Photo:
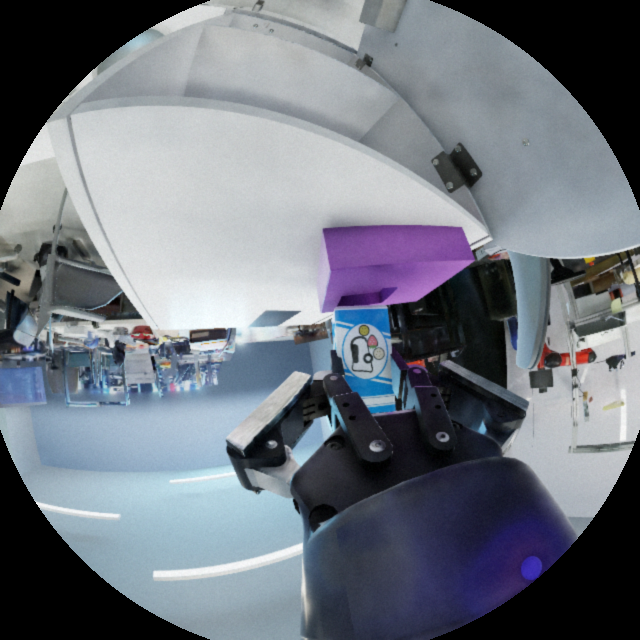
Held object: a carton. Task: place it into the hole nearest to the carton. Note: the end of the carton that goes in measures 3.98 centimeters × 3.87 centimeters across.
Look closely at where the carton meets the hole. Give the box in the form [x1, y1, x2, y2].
[240, 230, 430, 420]
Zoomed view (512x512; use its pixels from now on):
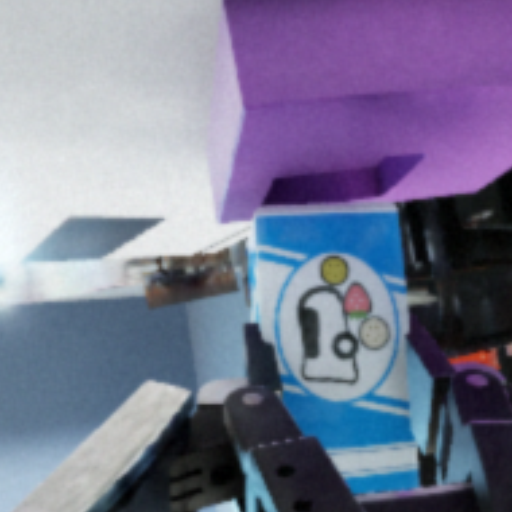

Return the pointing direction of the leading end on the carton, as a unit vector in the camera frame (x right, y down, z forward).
[-0.05, -0.98, 0.20]

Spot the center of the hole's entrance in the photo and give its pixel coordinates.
[338, 184]

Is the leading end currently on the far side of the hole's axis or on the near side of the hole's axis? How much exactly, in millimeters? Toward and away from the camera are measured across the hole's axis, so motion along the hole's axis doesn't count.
Can't tell exactly from this view: probably between 0.0 mm and 13.0 mm to the far side. I'd look again from closer, or from another side.

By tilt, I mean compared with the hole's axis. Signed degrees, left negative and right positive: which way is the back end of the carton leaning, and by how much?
-5.2°

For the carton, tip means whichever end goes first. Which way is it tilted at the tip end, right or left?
right

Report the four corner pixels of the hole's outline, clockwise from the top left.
[278, 168], [431, 151], [383, 196], [258, 212]

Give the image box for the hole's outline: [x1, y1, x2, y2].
[258, 151, 431, 212]

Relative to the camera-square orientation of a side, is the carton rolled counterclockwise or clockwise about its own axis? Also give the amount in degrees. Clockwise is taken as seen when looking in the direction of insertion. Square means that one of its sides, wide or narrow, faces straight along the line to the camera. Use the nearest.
Clockwise, 10.7°

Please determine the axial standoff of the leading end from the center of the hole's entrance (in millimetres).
8.6 mm

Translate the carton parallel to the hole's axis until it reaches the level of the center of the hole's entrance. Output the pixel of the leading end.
[310, 191]

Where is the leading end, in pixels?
[315, 219]

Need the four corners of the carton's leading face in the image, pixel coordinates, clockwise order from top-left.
[255, 205], [397, 199], [363, 231], [246, 237]

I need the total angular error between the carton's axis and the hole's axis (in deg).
5.3°
